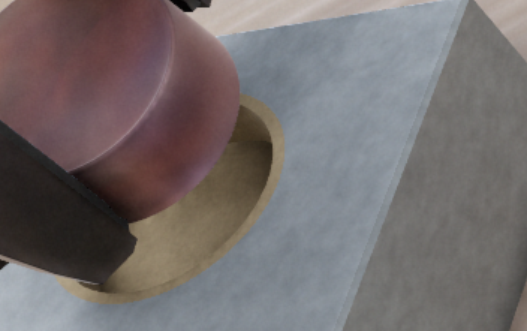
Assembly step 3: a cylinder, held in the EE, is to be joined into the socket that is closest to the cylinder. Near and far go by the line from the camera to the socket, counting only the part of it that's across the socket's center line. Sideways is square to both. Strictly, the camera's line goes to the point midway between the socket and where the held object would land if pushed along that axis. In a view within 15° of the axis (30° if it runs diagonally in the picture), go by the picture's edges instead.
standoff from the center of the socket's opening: 13.1 mm
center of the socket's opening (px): (161, 195)
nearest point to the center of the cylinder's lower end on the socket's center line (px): (109, 145)
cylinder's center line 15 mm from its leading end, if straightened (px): (67, 62)
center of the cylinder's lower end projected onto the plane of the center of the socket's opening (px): (181, 173)
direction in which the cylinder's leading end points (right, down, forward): [0.59, 0.40, 0.70]
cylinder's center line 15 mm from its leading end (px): (69, 79)
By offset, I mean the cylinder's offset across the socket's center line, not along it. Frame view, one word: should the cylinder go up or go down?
down
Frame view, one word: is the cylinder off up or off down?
up
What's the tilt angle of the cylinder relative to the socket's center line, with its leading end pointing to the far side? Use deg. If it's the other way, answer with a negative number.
12
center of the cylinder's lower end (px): (129, 122)
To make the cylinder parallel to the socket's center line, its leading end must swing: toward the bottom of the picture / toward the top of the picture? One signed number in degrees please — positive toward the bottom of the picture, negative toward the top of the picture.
6
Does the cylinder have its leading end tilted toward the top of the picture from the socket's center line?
yes
